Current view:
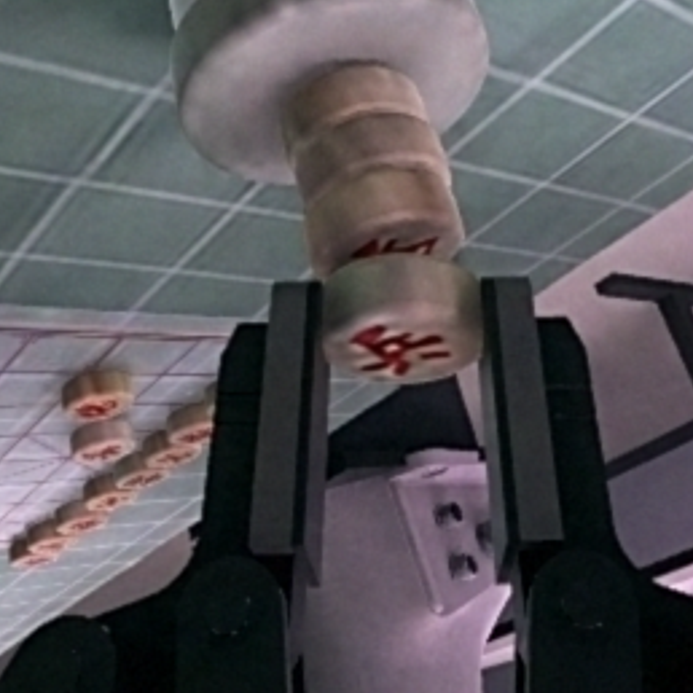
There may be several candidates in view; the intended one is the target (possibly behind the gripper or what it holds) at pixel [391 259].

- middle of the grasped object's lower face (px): [401, 291]
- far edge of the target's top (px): [400, 288]
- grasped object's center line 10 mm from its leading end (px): [403, 351]
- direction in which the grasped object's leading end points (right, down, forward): [-0.01, -0.80, 0.60]
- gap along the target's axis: 6.8 mm
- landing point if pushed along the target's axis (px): [390, 252]
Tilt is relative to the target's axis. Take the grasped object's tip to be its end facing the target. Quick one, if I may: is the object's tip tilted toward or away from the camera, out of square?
Away
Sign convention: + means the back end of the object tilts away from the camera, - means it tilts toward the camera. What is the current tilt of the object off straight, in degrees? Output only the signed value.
-7
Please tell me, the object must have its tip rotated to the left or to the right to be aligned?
To the left.
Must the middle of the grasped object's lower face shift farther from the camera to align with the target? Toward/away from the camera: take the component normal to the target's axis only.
yes
